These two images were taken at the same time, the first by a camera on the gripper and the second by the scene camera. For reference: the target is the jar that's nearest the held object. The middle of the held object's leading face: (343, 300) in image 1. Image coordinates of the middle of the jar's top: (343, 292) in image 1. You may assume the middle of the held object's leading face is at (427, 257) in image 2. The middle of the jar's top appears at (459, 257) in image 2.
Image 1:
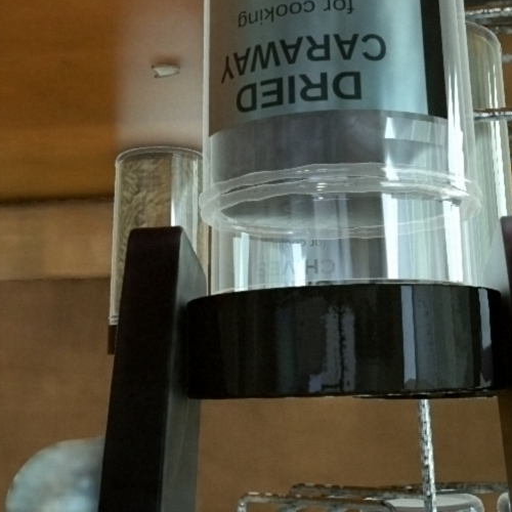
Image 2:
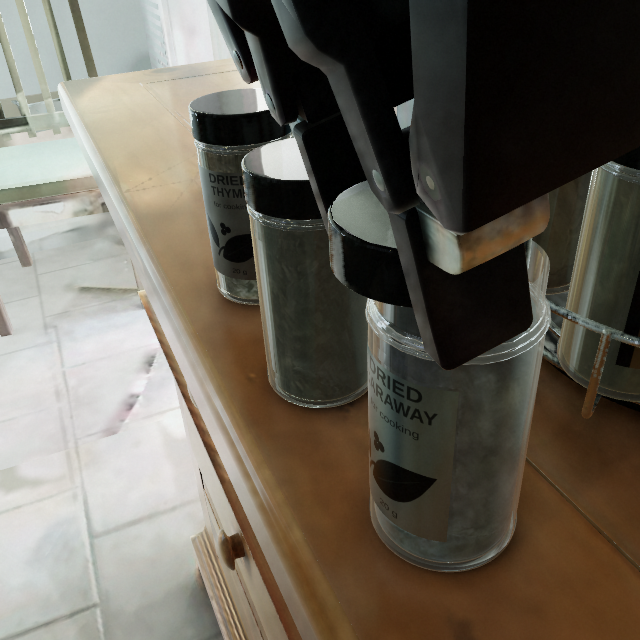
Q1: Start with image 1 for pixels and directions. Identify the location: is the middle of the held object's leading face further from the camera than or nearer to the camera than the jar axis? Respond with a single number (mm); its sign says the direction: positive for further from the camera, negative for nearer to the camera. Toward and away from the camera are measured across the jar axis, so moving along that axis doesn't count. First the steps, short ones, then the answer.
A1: Image 1: leading end at (343, 300), jar at (343, 292)
Image 2: leading end at (427, 257), jar at (459, 257)
Let g be the gap along the axis, d the offset away from image 1's camera, and s the offset to the right in image 1
s ≈ 0.0 mm
In image 1 it looks 1.1 mm out along the axis: 1.0 g + 0.09 d = 1.1
In image 2 it looks -7.1 mm across the axis (right is positive): 0.85 d - 0.53 s = -7.1
Solving: g = 1.9 mm, d = -8.4 mm
Answer: -8.4

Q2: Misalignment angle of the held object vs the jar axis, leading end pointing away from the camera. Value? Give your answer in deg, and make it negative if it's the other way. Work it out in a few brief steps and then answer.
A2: If it were straight, the held object would be seen about 85° from end-on
It's seen about 85° from end-on
Its rear end leans 85 - 85 = 0°
Answer: 0
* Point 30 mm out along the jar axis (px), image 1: (351, 508)
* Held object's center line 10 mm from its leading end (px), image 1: (346, 374)
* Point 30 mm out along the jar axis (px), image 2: (468, 127)
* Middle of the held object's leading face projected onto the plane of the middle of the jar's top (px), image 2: (426, 264)
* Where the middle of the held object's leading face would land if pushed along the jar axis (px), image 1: (343, 287)

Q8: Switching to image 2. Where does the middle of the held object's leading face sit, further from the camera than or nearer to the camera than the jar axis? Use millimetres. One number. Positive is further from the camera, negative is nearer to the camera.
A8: -4.4

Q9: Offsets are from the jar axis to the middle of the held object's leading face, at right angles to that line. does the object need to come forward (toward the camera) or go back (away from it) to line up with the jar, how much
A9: back, 4.4 mm
